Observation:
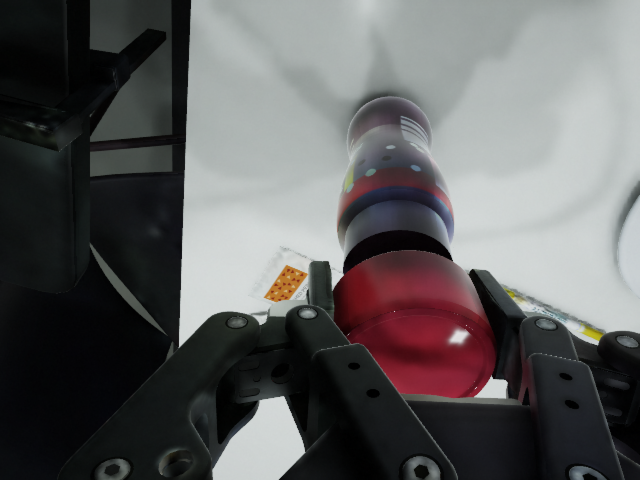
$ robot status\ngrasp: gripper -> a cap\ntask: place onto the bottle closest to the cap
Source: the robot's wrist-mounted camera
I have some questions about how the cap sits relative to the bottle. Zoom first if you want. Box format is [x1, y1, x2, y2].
[290, 120, 570, 400]
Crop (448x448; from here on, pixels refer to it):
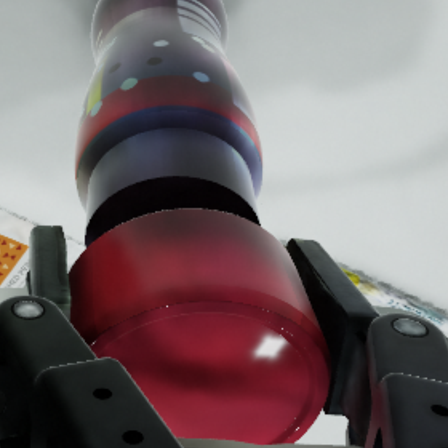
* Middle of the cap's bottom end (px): (177,303)
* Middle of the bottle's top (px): (172,244)
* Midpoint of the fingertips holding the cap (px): (171,264)
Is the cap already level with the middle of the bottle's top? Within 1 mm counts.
No
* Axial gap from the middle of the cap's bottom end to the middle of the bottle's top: 18.5 mm
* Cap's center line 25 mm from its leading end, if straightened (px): (185,402)
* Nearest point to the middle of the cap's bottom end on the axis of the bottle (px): (177,303)
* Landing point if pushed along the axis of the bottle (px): (172,243)
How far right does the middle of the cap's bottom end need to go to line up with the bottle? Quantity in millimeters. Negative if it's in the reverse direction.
0.0
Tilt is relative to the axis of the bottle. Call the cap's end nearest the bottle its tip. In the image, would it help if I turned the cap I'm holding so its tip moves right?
Yes
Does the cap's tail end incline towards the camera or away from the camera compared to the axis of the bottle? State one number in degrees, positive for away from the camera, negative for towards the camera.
-8
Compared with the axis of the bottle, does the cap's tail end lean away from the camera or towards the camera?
Towards
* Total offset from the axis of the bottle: 0.1 mm
